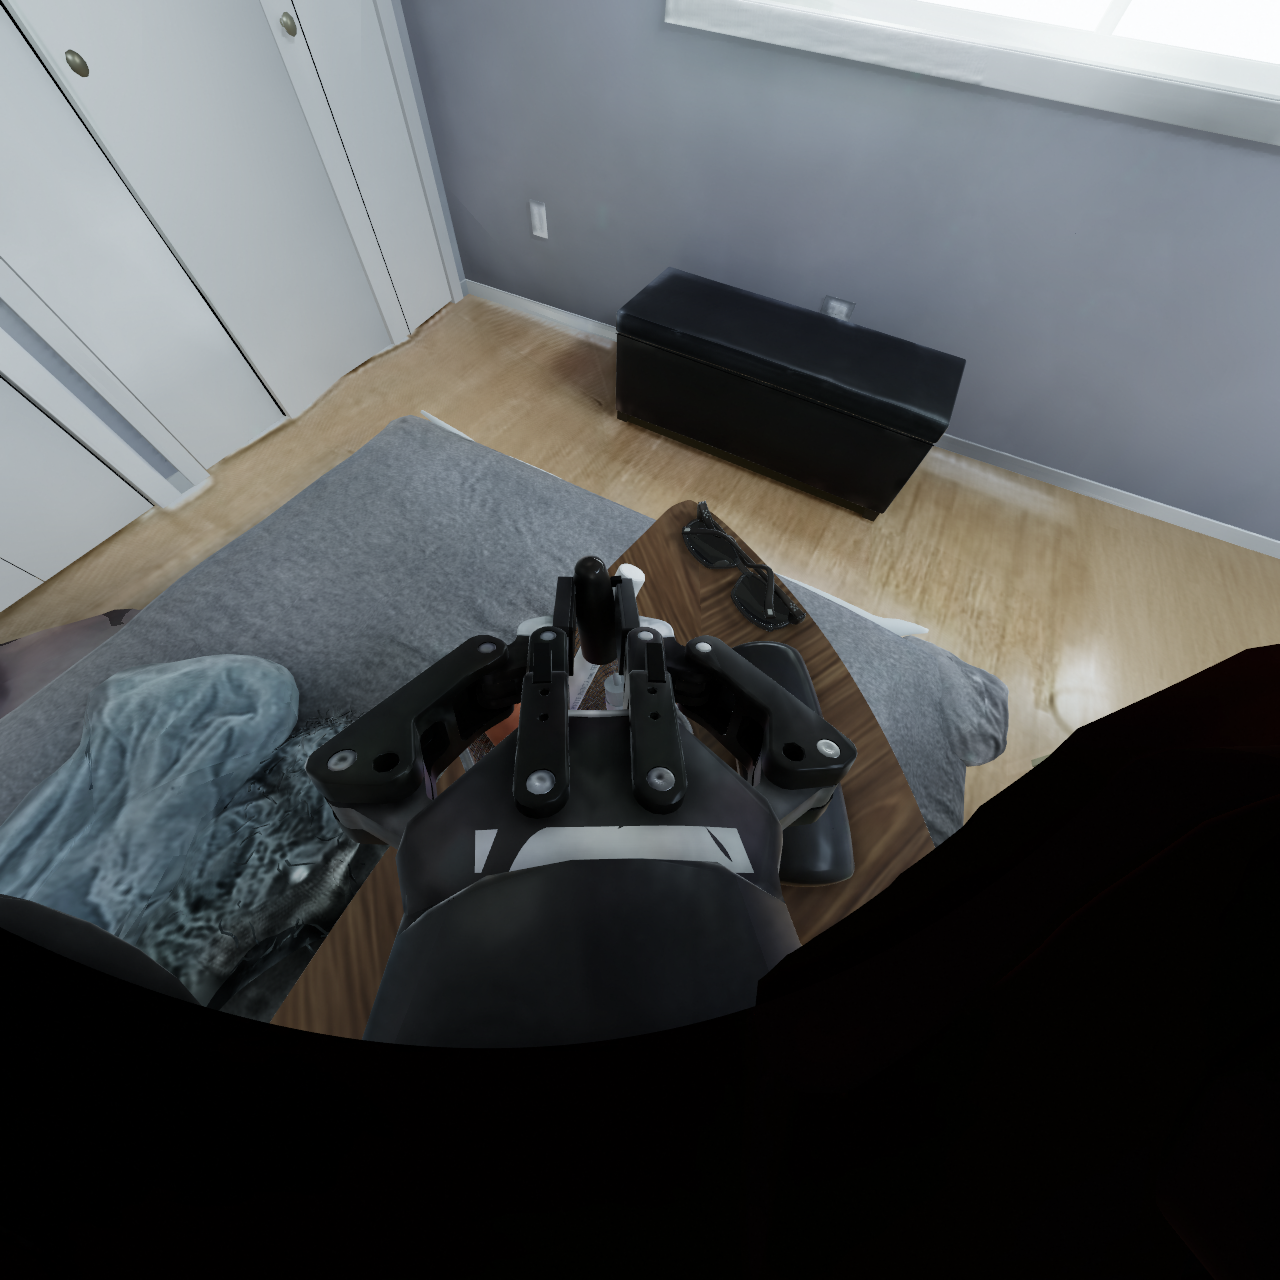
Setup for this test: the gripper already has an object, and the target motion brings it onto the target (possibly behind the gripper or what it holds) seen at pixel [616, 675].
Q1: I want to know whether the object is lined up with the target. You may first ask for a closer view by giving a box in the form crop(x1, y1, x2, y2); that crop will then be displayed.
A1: crop(530, 610, 630, 710)
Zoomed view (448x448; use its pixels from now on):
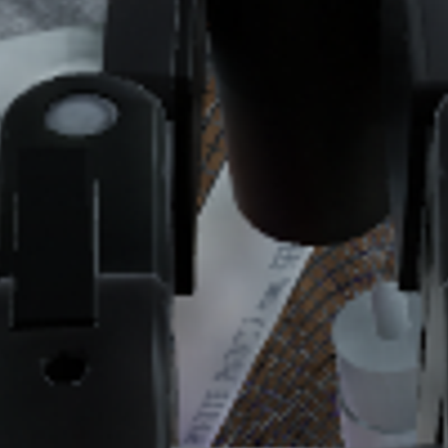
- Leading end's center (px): (319, 178)
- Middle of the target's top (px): (387, 291)
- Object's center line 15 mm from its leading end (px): (306, 81)
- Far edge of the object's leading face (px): (314, 112)
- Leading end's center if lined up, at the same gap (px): (379, 183)
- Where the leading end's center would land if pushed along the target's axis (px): (333, 286)
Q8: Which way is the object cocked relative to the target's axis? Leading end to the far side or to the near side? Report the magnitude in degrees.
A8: 11° to the near side
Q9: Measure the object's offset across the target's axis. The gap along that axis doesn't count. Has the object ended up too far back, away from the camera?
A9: Yes
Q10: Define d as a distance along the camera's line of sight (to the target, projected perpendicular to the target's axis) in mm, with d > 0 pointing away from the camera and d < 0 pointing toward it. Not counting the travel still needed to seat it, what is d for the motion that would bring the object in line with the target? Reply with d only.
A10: -1.3
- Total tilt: 11°
